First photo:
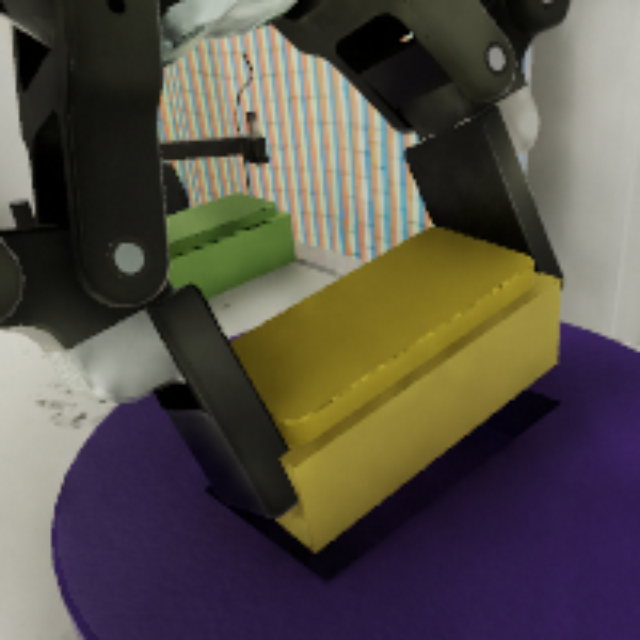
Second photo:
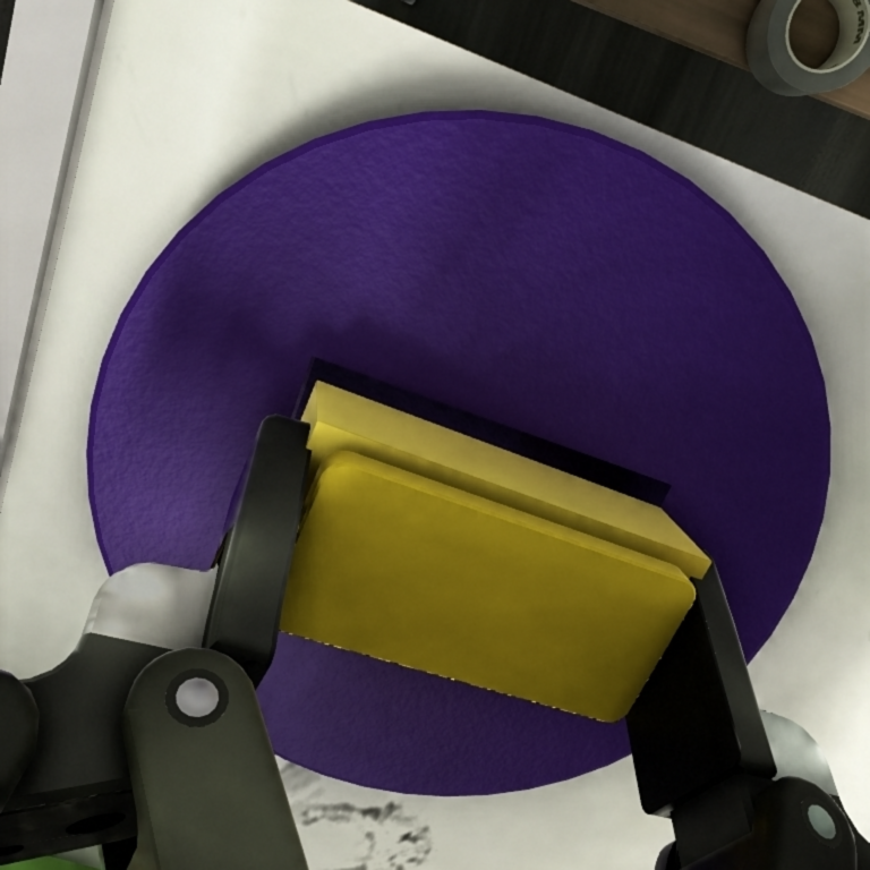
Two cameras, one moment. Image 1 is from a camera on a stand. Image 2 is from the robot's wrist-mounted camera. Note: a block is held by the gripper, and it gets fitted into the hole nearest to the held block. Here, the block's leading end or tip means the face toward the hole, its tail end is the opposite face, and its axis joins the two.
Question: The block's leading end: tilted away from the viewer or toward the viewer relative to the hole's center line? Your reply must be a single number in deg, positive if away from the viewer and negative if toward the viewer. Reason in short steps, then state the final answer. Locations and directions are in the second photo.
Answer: If it were straight, the block would be seen about 27° from end-on
It's seen about 29° from end-on
Its tail end leans 29 - 27 = 2° away from the viewer, so its leading end points toward the viewer
Answer: -2

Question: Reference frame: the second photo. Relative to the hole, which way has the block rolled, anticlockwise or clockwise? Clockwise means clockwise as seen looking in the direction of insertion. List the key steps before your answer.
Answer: Across its leading end, its midline runs from (280, 469) to (619, 582)
Matched to the hole, that would run from (277, 478) to (623, 575)
So it's rolled about 3° clockwise
Answer: Clockwise
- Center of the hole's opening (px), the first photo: (390, 444)
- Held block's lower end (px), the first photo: (387, 411)
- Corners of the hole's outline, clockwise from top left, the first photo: (202, 489), (432, 352), (562, 402), (327, 582)
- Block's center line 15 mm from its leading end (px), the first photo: (378, 349)
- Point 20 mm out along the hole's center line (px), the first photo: (385, 356)
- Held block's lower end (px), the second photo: (460, 529)
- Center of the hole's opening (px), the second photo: (460, 509)
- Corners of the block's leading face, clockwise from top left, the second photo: (316, 379), (661, 507), (579, 653), (247, 553)
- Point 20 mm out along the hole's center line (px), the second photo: (466, 564)
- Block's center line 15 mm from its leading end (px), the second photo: (477, 574)
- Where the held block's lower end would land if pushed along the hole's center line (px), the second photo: (458, 510)
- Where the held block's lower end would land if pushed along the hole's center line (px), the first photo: (389, 442)
